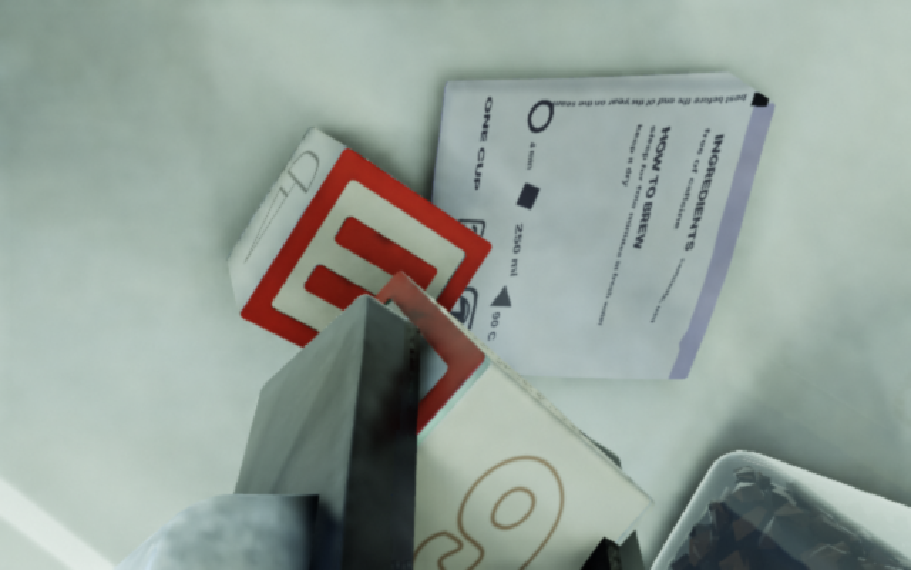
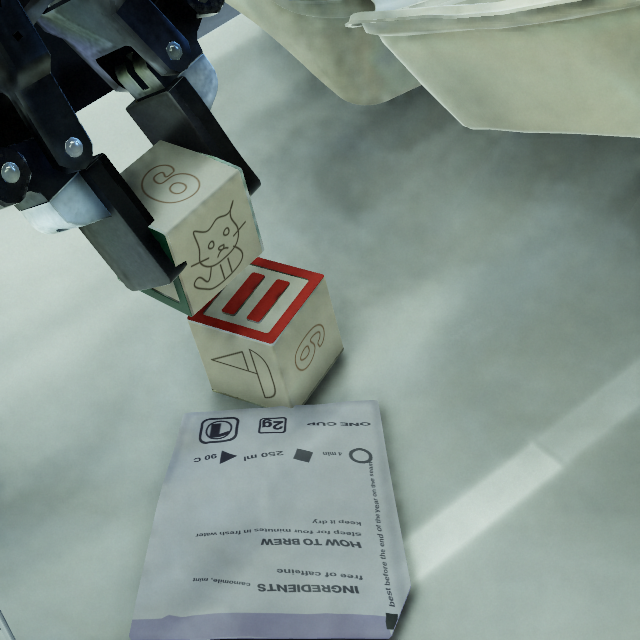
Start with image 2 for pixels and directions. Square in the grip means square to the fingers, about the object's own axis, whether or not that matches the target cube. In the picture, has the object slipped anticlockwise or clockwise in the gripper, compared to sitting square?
clockwise
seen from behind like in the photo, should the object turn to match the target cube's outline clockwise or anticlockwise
anticlockwise
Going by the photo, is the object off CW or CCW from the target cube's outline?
It's off 9.7° CW.
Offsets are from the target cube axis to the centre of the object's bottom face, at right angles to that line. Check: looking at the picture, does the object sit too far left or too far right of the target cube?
Too far left
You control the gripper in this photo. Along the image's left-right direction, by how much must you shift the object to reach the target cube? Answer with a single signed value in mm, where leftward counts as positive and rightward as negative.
-14 mm
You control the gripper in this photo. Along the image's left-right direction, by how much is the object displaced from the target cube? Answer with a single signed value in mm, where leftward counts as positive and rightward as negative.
+14 mm
